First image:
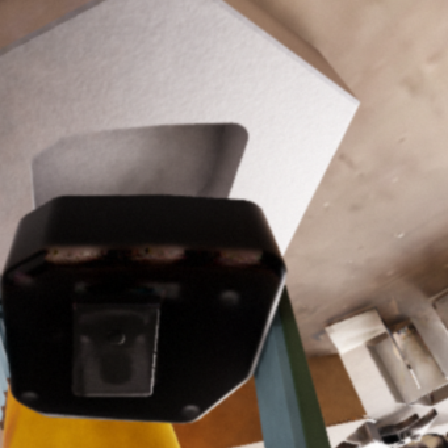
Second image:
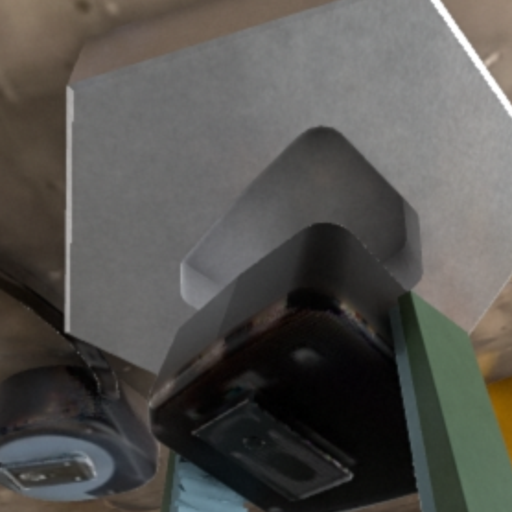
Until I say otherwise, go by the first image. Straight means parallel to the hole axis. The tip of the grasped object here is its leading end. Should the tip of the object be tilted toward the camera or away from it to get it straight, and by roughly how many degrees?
Toward the camera, 15°
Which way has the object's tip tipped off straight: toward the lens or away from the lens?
Away from the lens, by 15°.
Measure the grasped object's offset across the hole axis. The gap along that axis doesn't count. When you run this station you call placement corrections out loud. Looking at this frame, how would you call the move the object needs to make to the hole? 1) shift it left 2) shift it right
2
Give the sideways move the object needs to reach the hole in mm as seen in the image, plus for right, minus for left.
+5.9 mm
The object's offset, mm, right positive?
-5.9 mm
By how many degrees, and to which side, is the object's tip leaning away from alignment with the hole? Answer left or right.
7 degrees, right
